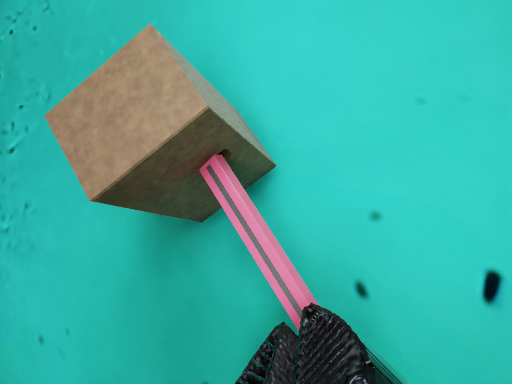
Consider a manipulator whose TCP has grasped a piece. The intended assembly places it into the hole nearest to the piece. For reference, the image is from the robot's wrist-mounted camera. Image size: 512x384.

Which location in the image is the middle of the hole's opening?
(216, 161)
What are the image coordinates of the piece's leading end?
(209, 162)
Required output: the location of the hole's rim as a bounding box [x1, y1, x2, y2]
[198, 148, 233, 173]
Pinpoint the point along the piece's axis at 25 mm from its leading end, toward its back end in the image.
(240, 210)
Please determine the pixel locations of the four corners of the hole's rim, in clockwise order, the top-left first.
(198, 168), (225, 148), (233, 153), (208, 173)
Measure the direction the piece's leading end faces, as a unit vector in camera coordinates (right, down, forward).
[-0.53, -0.80, 0.28]
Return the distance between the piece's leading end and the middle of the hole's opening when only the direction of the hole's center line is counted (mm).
1
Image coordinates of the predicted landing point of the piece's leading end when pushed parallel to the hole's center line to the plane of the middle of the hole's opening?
(208, 160)
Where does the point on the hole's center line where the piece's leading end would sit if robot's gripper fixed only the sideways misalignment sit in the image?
(217, 162)
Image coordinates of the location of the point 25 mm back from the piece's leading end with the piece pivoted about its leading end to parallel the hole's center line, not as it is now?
(241, 209)
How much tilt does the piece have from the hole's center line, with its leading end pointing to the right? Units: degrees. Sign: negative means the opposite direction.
1
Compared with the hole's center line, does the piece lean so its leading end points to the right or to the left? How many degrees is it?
1° right
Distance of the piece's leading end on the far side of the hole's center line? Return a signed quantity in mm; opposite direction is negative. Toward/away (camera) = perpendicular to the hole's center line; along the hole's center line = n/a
-5
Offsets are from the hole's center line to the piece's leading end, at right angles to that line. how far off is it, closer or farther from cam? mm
closer, 5 mm
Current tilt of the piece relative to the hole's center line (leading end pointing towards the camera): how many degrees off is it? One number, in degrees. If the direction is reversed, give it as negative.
1
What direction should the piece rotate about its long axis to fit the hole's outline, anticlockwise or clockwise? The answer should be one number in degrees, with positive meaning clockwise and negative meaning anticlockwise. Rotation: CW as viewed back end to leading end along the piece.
17
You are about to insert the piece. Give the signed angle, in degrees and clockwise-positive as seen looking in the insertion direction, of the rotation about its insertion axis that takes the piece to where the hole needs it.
+17°
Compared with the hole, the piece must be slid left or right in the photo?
Right
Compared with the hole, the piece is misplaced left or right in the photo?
Left
